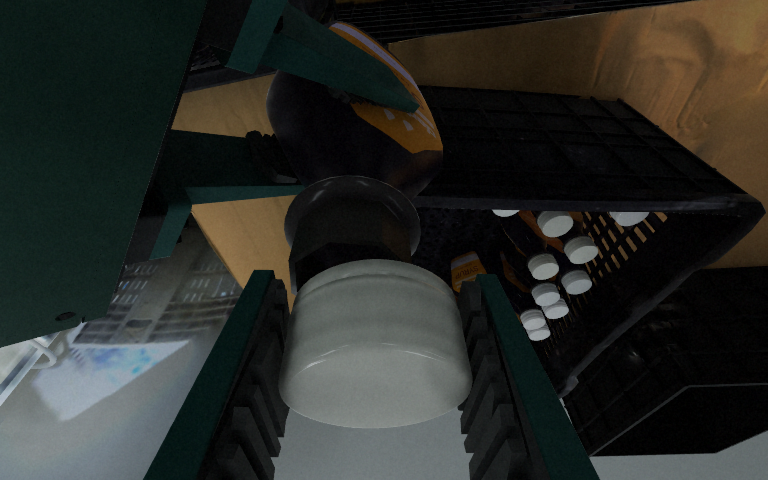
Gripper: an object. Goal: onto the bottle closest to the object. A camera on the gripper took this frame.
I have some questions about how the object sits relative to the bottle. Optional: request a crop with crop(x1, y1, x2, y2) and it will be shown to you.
crop(210, 190, 490, 470)
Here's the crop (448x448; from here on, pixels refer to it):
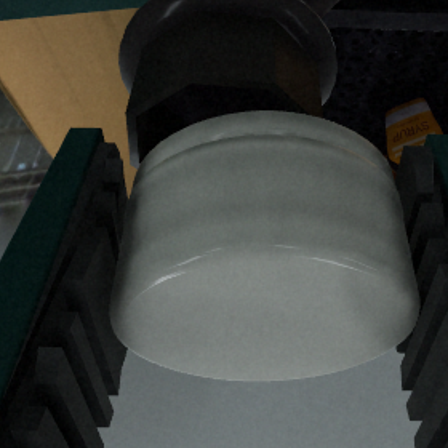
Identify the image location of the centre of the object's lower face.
(264, 197)
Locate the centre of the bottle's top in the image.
(225, 148)
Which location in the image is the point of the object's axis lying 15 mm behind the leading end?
(265, 300)
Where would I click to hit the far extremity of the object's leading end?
(258, 261)
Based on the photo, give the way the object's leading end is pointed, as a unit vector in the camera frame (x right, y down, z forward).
[-0.03, -0.68, 0.73]
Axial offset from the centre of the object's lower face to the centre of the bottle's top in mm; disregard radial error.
8.9 mm
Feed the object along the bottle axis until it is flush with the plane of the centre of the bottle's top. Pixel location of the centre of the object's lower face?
(265, 149)
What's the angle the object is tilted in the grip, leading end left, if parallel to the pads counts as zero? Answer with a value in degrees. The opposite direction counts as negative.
1
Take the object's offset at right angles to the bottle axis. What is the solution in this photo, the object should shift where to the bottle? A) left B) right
A
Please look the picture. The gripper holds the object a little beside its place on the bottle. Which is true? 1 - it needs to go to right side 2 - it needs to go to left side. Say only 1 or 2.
2
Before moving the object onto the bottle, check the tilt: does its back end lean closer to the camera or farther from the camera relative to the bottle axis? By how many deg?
Closer, 1°
